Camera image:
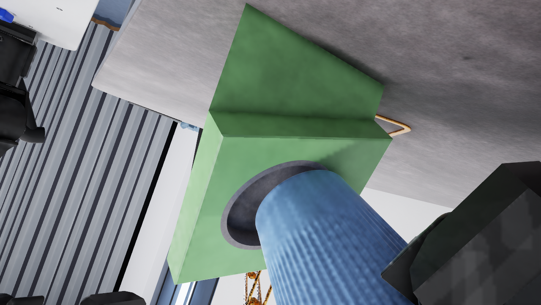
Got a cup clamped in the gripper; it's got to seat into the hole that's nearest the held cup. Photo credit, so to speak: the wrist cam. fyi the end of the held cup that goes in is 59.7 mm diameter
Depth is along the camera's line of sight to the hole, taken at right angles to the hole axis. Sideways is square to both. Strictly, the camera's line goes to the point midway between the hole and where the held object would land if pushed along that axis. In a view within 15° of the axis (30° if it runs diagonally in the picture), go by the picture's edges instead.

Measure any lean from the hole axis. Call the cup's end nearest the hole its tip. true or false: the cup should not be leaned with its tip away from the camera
true
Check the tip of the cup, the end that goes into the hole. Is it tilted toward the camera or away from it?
Away from it
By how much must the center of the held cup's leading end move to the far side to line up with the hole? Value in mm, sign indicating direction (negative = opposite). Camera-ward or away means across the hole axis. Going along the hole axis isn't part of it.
-6
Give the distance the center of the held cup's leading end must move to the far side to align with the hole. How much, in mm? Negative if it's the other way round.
-6
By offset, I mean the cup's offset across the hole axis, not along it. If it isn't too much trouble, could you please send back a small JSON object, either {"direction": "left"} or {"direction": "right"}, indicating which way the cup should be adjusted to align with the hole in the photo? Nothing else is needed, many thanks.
{"direction": "left"}
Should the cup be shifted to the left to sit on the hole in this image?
Yes
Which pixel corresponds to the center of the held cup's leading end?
(301, 206)
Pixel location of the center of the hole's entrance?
(279, 208)
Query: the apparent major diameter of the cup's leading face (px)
99 px
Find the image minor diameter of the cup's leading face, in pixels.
60 px
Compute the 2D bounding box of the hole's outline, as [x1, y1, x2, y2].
[226, 165, 328, 245]
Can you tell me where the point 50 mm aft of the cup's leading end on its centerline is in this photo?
(342, 278)
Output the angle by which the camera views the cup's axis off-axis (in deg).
54°
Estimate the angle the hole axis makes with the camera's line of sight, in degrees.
55°
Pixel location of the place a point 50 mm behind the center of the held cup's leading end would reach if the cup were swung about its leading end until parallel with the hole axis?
(347, 278)
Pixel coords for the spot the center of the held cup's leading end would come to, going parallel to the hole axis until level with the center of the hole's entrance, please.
(299, 203)
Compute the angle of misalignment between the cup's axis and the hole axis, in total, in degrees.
3°
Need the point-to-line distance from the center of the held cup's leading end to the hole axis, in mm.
13 mm
